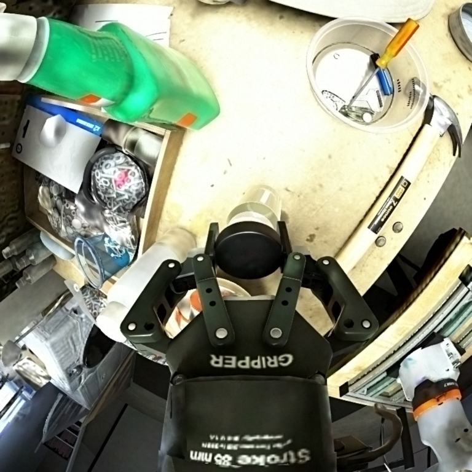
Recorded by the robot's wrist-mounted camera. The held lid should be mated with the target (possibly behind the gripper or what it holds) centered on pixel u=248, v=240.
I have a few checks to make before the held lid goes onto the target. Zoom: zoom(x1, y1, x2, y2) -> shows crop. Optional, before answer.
zoom(190, 190, 290, 290)
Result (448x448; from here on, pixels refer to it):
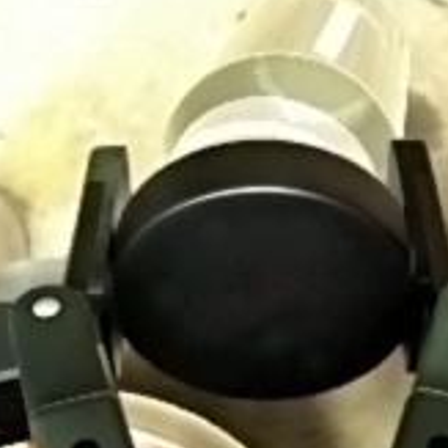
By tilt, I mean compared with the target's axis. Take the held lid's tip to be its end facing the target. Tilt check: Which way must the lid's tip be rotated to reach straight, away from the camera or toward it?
The tip must be rotated 13.2° away from the camera.
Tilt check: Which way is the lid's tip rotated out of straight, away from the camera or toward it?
The tip is rotated 13.2° toward the camera.
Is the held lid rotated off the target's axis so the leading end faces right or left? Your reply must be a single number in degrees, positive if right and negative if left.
-12.0
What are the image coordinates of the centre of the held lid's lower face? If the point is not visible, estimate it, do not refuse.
(264, 257)
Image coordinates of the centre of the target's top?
(260, 228)
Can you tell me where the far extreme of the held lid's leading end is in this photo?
(223, 350)
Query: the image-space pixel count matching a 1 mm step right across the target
5.7
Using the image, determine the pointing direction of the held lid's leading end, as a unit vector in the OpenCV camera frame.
[0.06, -0.66, 0.75]
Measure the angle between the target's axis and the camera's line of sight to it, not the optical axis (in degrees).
27.7°
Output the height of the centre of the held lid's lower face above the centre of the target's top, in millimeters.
9.5 mm
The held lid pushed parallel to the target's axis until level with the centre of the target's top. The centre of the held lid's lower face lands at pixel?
(272, 231)
